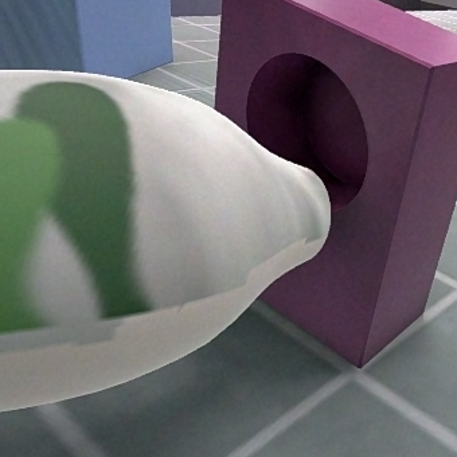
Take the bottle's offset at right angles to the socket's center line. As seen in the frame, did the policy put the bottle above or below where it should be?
Below
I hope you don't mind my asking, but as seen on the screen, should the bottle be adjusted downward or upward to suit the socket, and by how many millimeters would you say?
Upward, 13.3 mm
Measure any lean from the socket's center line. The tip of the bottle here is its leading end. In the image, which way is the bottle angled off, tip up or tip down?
Tip down
